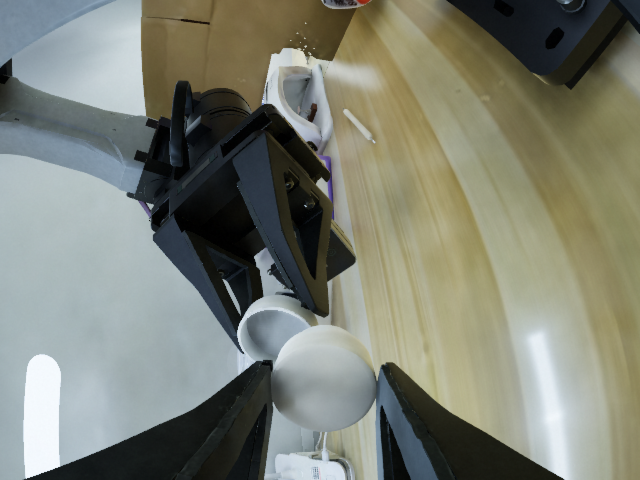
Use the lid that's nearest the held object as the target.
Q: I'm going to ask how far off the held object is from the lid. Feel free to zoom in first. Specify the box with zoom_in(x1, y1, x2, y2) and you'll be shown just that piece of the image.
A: zoom_in(160, 180, 460, 480)
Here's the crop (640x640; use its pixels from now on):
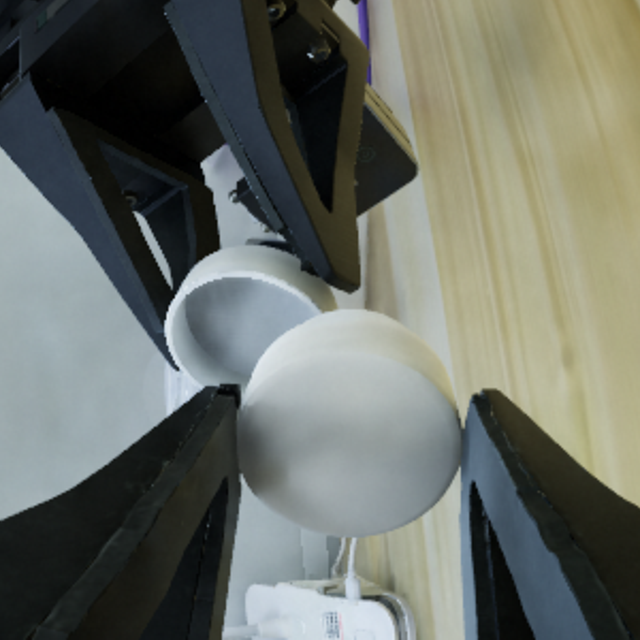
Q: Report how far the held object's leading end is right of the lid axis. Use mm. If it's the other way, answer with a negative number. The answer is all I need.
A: +20.1
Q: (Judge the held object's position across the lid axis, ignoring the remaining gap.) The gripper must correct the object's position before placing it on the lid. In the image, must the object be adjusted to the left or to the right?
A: To the left
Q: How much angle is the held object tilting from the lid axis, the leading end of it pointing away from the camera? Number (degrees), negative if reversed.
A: +14
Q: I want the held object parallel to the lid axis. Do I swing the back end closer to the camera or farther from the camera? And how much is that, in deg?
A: farther, 14°
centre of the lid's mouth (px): (248, 346)
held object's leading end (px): (352, 383)
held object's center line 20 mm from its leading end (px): (348, 440)
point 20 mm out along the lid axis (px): (225, 415)
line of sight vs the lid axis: 39°
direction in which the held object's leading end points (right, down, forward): [0.05, -0.06, 1.00]
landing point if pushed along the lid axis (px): (355, 356)
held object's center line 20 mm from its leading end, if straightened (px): (344, 464)
